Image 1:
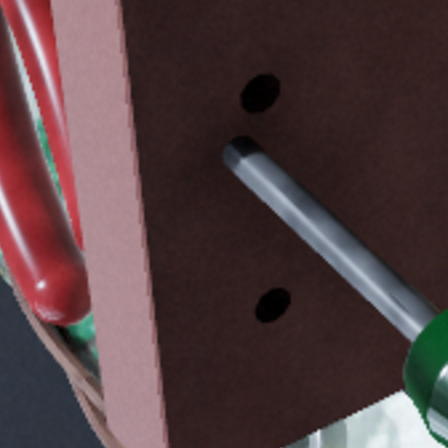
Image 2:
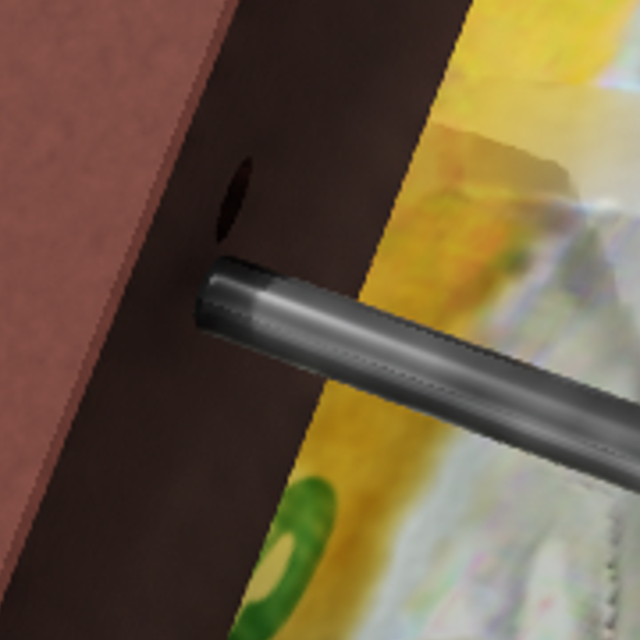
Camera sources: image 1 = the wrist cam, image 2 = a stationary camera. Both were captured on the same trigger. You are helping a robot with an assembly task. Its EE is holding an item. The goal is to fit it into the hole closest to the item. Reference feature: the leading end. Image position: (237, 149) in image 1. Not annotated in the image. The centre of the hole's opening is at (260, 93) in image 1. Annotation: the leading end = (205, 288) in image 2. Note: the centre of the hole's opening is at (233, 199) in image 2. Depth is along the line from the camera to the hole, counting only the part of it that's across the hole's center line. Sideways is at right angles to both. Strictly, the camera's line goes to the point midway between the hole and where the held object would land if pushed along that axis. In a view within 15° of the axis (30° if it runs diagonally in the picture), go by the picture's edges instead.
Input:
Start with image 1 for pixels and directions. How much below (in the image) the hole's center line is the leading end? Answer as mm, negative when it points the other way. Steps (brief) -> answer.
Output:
Leading end at (237, 149), hole at (260, 93)
Gap along the axis ≈ 1.4 mm
Pushed straight in, it lands at (231, 144)
Its miss has a component of 57.2 px down in the image
Scale that way ≈ 7.48 px/mm
Offset = 57.2 / 7.48 = 7.6 mm
Final answer: 7.6

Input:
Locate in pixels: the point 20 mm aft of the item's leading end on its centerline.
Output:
(318, 225)

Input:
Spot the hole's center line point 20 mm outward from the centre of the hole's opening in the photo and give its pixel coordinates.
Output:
(343, 168)

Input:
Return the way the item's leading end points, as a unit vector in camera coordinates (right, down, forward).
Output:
[-0.62, -0.52, 0.59]

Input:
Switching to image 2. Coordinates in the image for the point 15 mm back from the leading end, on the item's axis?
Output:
(428, 371)

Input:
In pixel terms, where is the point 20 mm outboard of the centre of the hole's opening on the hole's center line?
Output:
(518, 305)

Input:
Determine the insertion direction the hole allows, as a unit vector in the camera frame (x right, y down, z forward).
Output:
[-0.92, -0.34, 0.18]

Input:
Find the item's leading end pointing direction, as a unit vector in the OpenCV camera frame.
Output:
[-0.92, -0.33, 0.19]

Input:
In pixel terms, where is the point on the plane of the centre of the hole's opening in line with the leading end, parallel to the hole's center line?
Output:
(184, 281)
